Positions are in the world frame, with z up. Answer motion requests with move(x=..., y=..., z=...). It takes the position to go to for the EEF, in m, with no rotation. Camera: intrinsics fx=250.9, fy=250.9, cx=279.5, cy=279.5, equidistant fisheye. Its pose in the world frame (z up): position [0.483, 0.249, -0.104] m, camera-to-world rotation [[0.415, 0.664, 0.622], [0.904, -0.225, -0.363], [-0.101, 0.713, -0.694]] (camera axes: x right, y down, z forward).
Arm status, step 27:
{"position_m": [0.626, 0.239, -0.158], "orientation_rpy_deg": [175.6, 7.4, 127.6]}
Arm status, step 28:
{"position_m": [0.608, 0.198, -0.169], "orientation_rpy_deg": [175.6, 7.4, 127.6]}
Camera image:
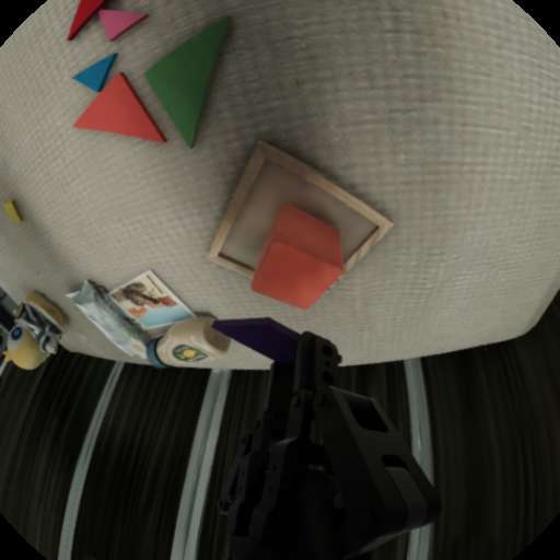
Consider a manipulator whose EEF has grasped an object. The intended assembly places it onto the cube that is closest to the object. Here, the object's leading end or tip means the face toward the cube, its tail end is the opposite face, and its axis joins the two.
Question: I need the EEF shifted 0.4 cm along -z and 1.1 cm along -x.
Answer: move(x=0.597, y=0.198, z=-0.173)
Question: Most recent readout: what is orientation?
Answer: [175.6, 7.4, 127.6]
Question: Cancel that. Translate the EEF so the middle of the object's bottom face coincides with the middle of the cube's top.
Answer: move(x=0.610, y=0.204, z=-0.216)
